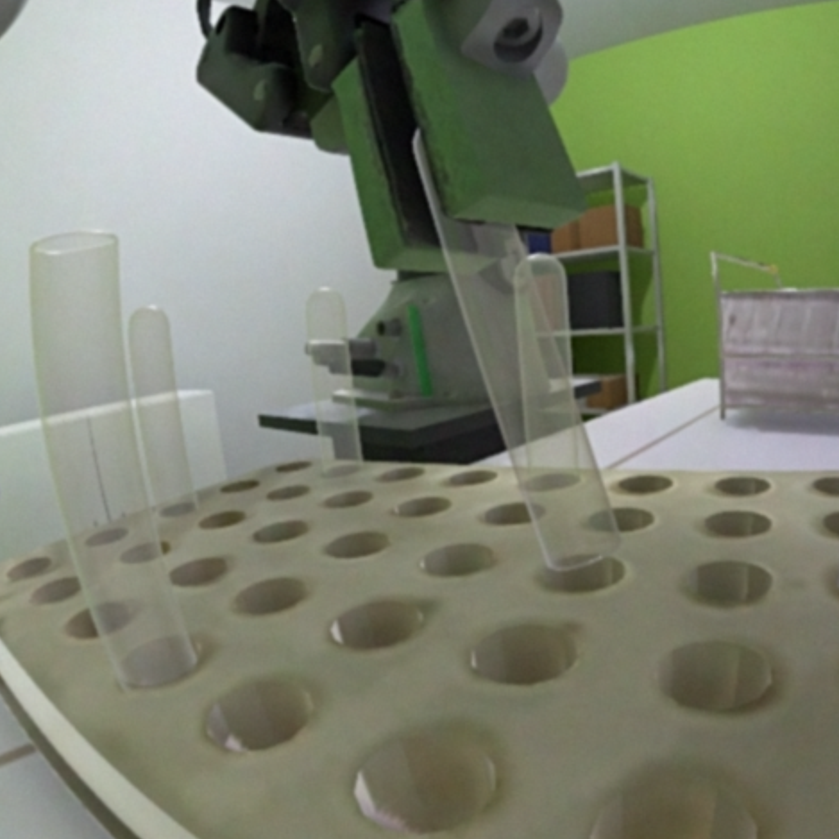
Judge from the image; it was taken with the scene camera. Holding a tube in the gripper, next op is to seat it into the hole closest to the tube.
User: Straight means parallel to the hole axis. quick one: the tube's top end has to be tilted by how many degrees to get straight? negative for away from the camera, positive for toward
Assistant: +10°
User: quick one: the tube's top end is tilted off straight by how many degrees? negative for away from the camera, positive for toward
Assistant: -10°
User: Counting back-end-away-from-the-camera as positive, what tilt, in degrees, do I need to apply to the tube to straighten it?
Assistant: -10 degrees
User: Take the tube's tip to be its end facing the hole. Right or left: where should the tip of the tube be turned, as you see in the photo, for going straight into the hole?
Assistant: left
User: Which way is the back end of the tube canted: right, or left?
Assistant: It's canted left.
